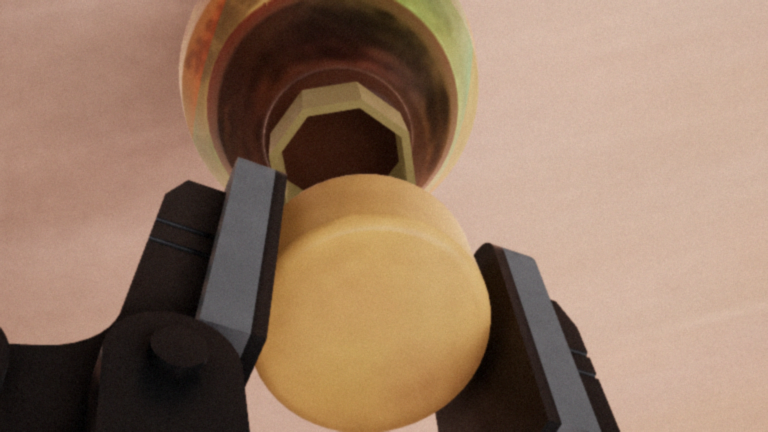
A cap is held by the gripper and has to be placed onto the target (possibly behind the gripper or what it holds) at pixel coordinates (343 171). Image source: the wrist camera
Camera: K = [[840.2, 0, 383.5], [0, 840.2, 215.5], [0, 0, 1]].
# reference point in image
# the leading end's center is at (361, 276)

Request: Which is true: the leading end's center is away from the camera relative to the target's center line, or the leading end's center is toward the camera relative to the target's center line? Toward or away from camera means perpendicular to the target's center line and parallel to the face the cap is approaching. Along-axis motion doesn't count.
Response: Away
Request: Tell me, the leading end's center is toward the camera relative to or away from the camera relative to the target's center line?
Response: Away
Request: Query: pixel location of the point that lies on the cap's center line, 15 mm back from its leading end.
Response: (372, 327)
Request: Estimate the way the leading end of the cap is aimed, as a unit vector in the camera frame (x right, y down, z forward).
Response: [-0.11, -0.36, 0.93]
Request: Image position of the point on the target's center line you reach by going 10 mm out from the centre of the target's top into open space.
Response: (346, 192)
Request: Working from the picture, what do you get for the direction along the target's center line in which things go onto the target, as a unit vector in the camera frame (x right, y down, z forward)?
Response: [-0.10, -0.38, 0.92]
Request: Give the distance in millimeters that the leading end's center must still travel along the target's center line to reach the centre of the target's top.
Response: 29.7 mm
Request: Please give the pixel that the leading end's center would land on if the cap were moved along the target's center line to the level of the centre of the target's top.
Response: (348, 200)
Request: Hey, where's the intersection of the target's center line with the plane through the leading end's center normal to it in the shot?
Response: (355, 242)
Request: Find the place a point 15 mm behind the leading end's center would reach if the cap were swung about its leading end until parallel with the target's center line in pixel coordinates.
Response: (371, 329)
